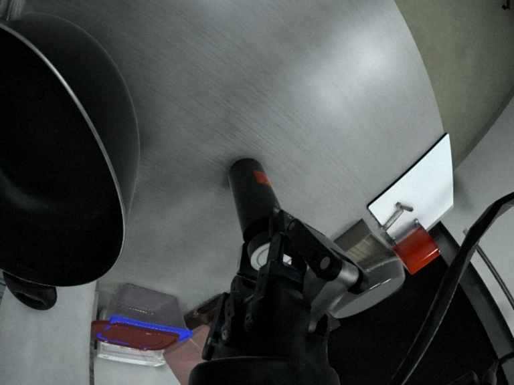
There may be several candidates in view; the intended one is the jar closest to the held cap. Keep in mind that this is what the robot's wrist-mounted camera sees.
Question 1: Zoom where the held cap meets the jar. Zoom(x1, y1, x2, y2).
zoom(240, 190, 340, 290)
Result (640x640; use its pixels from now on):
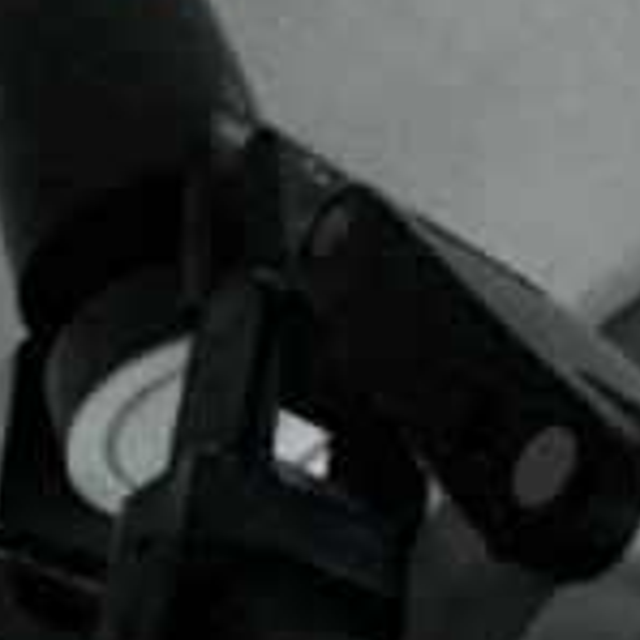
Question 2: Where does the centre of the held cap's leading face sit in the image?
(200, 355)
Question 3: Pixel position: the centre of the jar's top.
(168, 276)
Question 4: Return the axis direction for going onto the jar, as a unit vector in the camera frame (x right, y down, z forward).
[-0.23, -0.64, 0.73]
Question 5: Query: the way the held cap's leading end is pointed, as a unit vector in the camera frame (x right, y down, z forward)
[-0.21, -0.59, 0.78]
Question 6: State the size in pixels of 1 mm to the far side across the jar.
4.5
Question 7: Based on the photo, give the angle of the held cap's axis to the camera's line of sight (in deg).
52 deg
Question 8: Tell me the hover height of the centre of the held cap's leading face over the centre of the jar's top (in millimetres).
9.7 mm
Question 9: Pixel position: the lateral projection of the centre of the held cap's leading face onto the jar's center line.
(188, 333)
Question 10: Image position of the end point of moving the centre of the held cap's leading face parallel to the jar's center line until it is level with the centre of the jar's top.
(180, 299)
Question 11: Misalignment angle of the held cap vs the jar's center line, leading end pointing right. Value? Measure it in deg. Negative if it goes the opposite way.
0
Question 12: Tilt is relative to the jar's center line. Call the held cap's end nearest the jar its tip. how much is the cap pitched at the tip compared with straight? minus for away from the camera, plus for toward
-4°
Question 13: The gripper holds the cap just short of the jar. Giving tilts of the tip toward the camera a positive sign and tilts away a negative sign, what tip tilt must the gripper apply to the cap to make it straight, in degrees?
+4°
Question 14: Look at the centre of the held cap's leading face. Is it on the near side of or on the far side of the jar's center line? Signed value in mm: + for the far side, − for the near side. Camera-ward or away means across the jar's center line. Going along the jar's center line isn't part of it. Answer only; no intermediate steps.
5.9
